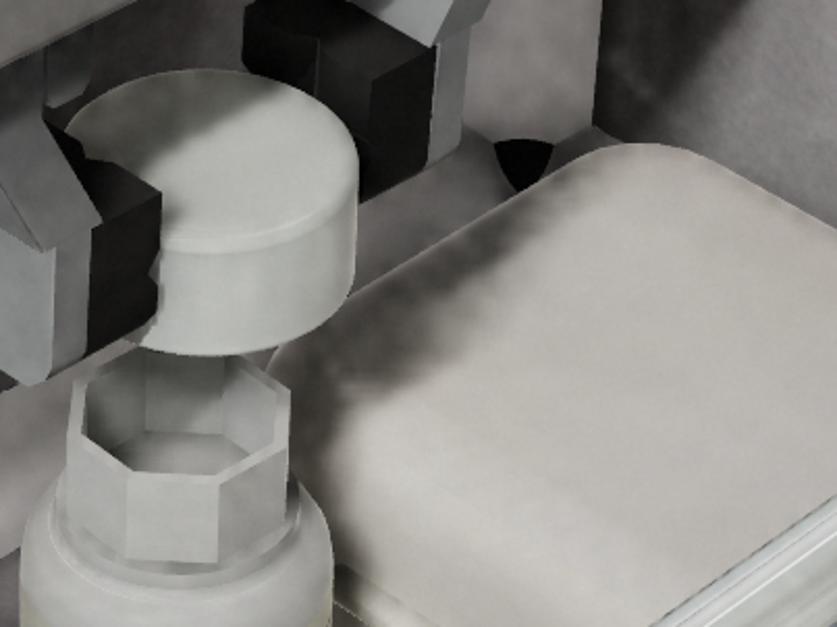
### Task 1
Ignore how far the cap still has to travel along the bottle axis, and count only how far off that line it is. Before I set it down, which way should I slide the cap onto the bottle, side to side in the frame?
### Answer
Left

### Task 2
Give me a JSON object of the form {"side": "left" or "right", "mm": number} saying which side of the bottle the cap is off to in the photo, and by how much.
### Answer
{"side": "right", "mm": 2.4}

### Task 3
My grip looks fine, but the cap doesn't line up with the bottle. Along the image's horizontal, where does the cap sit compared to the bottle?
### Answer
To the right of it.

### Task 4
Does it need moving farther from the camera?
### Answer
Yes.

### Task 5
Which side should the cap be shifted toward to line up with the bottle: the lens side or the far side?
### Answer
the far side

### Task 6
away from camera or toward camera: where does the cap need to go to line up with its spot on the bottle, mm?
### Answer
away from camera, 5.2 mm
